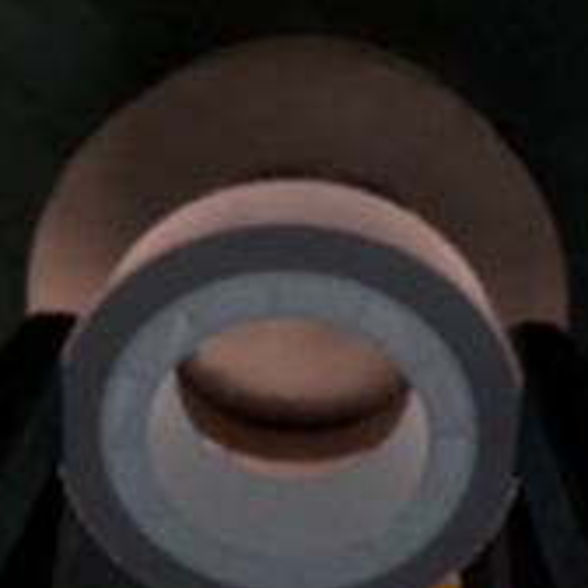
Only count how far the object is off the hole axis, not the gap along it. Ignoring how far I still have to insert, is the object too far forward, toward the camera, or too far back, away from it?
It's too far forward.
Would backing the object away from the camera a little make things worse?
No
